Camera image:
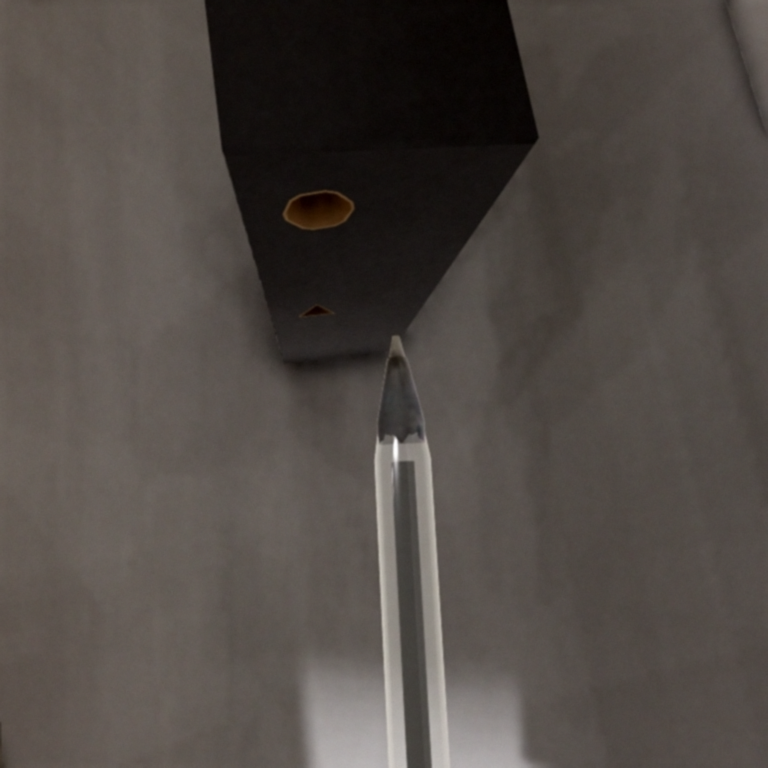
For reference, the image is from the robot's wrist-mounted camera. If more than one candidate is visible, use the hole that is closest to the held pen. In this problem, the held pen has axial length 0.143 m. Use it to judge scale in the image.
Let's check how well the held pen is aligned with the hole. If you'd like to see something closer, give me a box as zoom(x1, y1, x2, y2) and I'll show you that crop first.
zoom(160, 120, 600, 560)
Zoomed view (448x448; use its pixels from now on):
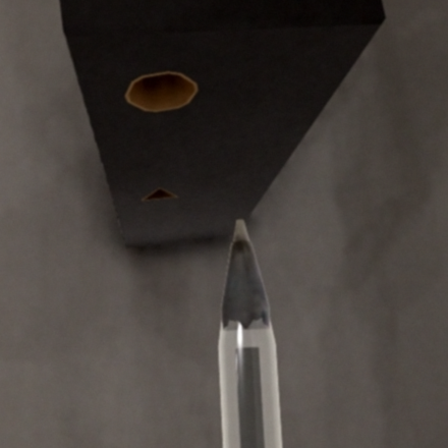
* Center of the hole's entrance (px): [161, 93]
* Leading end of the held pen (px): [240, 220]
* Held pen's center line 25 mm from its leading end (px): [250, 405]
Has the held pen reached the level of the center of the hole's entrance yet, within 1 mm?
No
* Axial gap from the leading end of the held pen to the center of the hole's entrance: 19 mm
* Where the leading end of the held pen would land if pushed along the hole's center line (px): [219, 94]
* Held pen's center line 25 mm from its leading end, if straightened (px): [270, 403]
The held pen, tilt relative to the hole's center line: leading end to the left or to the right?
Right
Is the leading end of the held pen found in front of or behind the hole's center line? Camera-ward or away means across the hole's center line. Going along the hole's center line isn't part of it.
Behind
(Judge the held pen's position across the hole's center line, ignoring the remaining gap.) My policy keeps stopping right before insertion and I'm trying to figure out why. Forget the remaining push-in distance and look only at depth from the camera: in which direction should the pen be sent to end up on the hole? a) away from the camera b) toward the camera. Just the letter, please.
b
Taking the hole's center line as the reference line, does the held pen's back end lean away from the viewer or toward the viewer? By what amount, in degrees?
Away, 1.0 degrees
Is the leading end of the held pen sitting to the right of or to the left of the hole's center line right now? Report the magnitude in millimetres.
Right, 8 mm
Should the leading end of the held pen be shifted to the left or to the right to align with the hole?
Left
